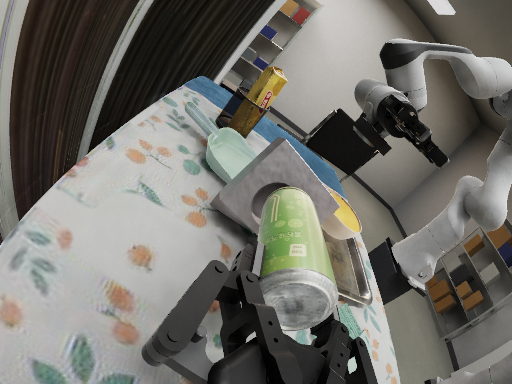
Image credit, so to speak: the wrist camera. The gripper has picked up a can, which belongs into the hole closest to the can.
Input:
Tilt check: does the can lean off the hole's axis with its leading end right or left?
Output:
Right

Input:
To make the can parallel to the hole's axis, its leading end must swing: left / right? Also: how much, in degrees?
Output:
Left, 14°

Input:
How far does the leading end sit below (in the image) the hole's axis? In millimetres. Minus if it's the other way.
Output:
-4

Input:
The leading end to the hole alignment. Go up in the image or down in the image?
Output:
Down

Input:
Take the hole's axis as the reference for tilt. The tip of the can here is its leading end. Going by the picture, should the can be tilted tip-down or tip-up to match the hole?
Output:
tip-down

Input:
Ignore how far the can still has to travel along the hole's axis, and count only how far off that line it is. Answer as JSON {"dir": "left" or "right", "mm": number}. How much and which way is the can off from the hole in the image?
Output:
{"dir": "right", "mm": 10}
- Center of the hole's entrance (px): x=275, y=206
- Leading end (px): x=288, y=209
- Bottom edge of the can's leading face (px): x=287, y=231
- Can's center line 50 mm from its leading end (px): x=290, y=232
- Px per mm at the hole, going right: 0.8
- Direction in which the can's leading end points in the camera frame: [0.10, -0.36, 0.93]
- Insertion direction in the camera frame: [-0.15, -0.30, 0.94]

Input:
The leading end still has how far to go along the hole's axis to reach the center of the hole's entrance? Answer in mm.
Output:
Can't tell exactly at this size: about 0 to 26 mm. A closer look would settle it.
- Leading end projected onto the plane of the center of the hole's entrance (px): x=283, y=203
